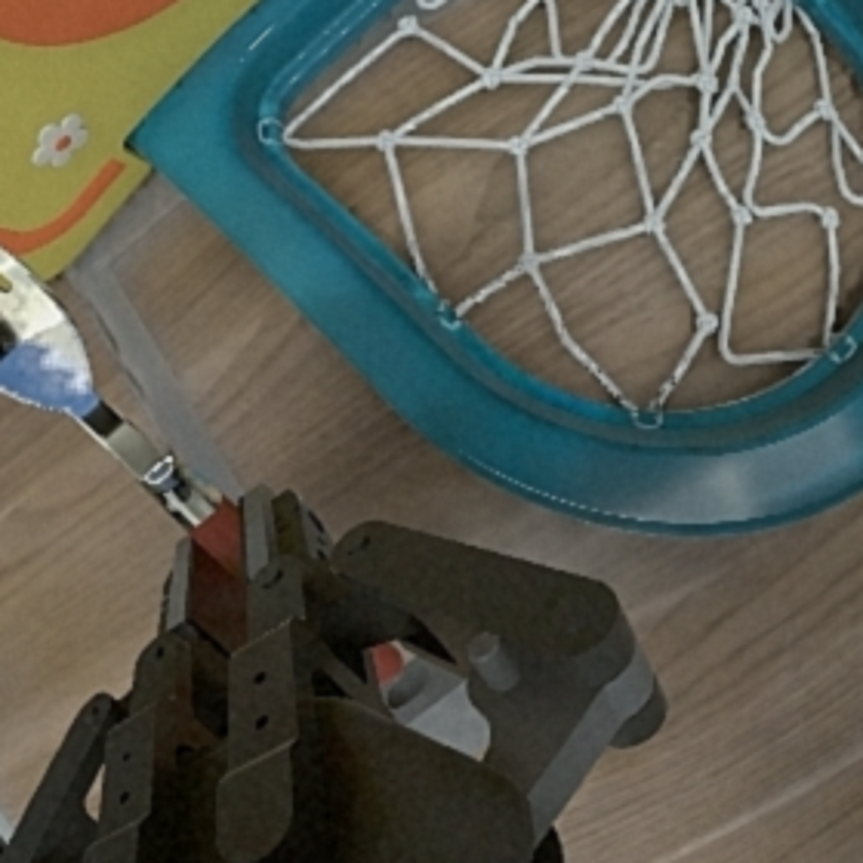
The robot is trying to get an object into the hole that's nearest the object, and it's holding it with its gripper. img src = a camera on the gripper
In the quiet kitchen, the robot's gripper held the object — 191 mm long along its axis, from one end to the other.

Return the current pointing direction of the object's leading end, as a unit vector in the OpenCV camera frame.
[0.55, 0.56, 0.62]
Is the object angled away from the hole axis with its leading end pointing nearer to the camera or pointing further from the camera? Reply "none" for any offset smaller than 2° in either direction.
further
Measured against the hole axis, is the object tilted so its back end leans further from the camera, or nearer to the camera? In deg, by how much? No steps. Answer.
nearer, 10°
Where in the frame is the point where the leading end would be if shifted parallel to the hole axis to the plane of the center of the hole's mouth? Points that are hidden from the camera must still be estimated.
(422, 702)
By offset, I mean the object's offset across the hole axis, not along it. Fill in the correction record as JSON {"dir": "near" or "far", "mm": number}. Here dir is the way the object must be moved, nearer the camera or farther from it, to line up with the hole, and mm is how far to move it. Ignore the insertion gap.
{"dir": "far", "mm": 10.1}
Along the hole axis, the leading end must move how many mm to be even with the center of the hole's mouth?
19.2 mm
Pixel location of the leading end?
(386, 675)
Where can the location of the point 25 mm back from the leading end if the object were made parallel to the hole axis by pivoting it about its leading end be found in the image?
(332, 636)
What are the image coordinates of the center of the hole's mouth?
(408, 687)
